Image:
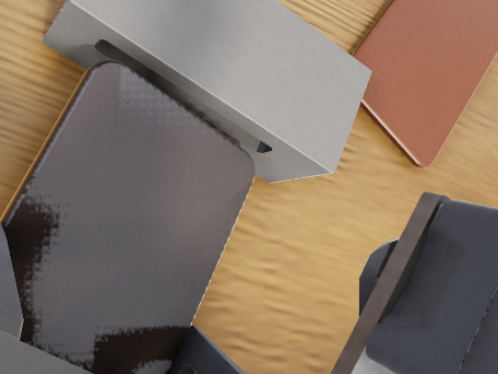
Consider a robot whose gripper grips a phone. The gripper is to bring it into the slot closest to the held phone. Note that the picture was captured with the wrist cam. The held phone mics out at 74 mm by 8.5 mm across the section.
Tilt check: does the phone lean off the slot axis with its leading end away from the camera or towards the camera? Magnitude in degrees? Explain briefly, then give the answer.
If it were straight, the phone would be seen about 68° from end-on
It's seen about 69° from end-on
Its tail end leans 69 - 68 = 1° away from the camera, so its leading end points towards the camera
So: 1° towards
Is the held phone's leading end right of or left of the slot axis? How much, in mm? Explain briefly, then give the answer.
Leading end at (183, 110), slot at (186, 100)
Gap along the axis ≈ 6.2 mm
Pushed straight in, it lands at (190, 96)
Its miss has a component of 2.3 px right
Scale that way ≈ 2.75 px/mm
Offset = 2.3 / 2.75 = 0.8 mm
So: 0.8 mm right
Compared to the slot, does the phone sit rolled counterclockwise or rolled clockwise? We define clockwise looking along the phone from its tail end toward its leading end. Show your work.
Across its leading end, its midline runs from (109, 57) to (249, 157)
Matched to the slot, that would run from (105, 59) to (255, 156)
So it's rolled about 6° clockwise
So: Clockwise
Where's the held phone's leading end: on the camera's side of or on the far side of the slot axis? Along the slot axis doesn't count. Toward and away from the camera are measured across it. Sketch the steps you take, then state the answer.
Leading end at (183, 110), slot at (186, 100)
Gap along the axis ≈ 6.2 mm
Pushed straight in, it lands at (190, 96)
Its miss has a component of 5.6 px towards the camera
Scale that way ≈ 1.1 px/mm
Offset = 5.6 / 1.1 = 5.1 mm
So: Camera's side
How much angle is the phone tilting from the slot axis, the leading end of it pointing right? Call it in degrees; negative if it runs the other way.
1
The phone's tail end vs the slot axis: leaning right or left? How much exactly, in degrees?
1° left
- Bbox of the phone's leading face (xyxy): [107, 57, 252, 157]
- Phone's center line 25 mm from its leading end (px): (153, 171)
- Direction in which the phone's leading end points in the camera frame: [0.42, -0.85, 0.31]
